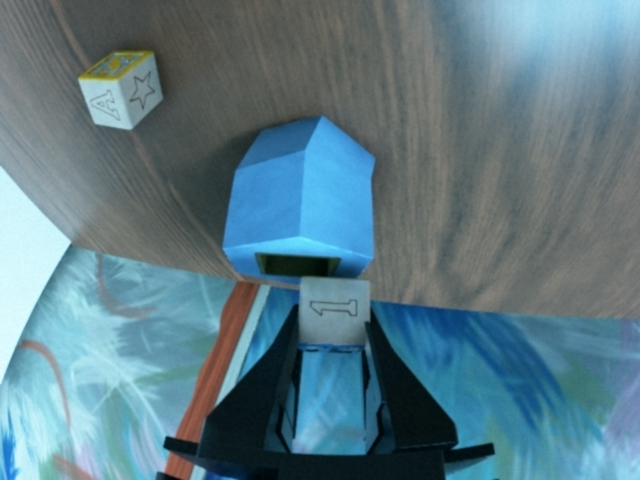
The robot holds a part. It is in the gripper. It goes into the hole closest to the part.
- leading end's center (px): [332, 286]
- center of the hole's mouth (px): [297, 267]
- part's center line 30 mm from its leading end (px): [331, 349]
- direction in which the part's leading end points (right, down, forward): [0.04, -0.90, 0.43]
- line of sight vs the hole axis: 74°
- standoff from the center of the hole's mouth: 5.8 mm
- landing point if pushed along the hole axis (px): [332, 275]
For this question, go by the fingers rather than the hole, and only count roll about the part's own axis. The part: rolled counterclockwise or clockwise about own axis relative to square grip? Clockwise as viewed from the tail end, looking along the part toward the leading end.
clockwise
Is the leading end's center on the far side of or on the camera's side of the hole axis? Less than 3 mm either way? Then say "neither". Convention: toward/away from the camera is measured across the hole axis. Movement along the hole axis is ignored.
far side
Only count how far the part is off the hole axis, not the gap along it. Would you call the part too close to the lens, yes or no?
No
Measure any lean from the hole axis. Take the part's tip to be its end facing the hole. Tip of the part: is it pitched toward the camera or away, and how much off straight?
Away, 4°
